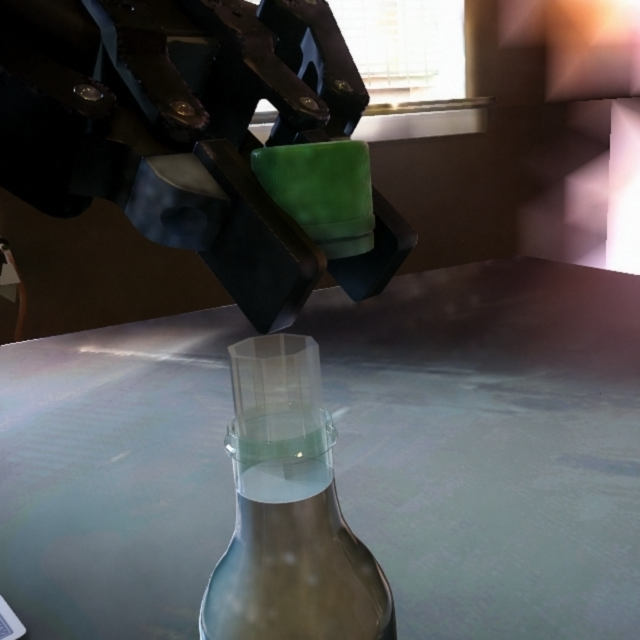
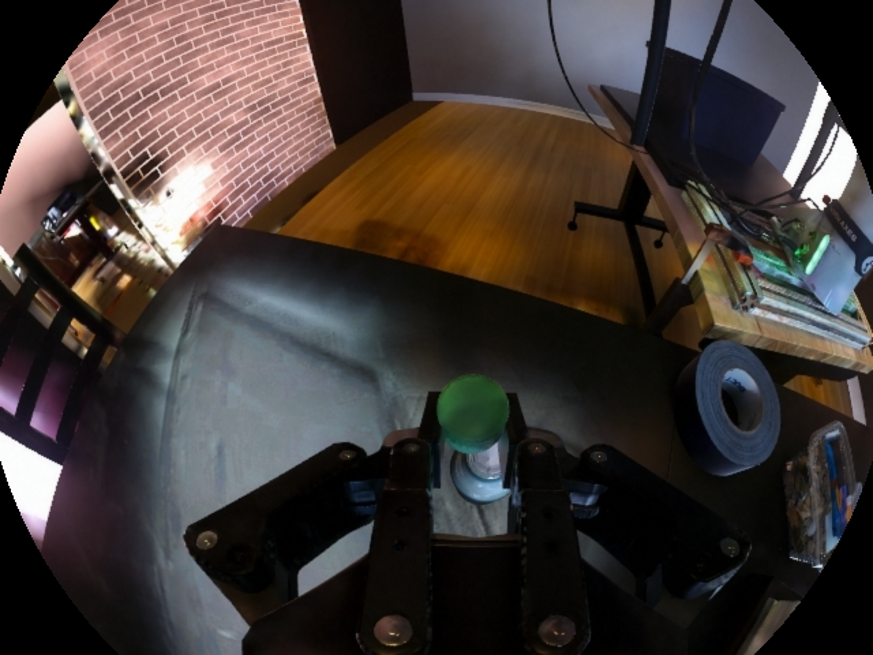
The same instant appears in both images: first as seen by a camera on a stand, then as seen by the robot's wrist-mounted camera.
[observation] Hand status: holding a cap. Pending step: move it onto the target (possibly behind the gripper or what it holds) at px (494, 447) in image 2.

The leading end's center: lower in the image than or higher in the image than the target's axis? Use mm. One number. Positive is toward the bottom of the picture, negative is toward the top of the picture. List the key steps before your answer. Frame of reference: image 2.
Leading end at (471, 424), target at (494, 447)
Gap along the axis ≈ 19.7 mm
Pushed straight on, it lands at (471, 435)
Its miss has a component of 12.9 px toward the top of the picture
Scale that way ≈ 2.08 px/mm
Offset = 12.9 / 2.08 = 6.2 mm
=> -6.2
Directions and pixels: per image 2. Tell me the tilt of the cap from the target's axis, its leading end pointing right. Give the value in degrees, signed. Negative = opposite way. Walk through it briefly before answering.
Leading end at (471, 424)
20 mm back along its center line: (473, 408)
If it were straight, that would be at (472, 408)
The difference has a component of 0.3 px right
At about 2.88 px/mm, that's 0.3 / 2.88 = 0.1 mm
Its top leans asin(0.1 / 20) = 0° that way
=> 0
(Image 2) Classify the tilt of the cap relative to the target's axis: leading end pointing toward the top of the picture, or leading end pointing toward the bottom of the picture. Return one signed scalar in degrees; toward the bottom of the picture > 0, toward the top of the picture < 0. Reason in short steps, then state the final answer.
Leading end at (471, 424)
20 mm back along its center line: (473, 408)
If it were straight, that would be at (472, 408)
The difference has a component of 0.2 px toward the bottom of the picture
At about 2.71 px/mm, that's 0.2 / 2.71 = 0.1 mm
Its top leans asin(0.1 / 20) = 0° that way
=> 0
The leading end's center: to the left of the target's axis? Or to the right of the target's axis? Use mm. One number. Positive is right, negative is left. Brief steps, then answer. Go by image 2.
Leading end at (471, 424), target at (494, 447)
Gap along the axis ≈ 19.7 mm
Pushed straight on, it lands at (471, 435)
Its miss has a component of 22.4 px left
Scale that way ≈ 2.17 px/mm
Offset = 22.4 / 2.17 = 10.3 mm
=> -10.3
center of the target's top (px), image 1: (272, 345)
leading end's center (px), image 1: (317, 251)
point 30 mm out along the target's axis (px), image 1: (259, 209)
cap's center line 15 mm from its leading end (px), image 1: (311, 182)
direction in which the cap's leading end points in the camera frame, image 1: [0.08, 0.96, 0.26]
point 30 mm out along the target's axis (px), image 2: (500, 431)
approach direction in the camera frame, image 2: [0.09, 0.55, 0.83]
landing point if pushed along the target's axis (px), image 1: (323, 337)
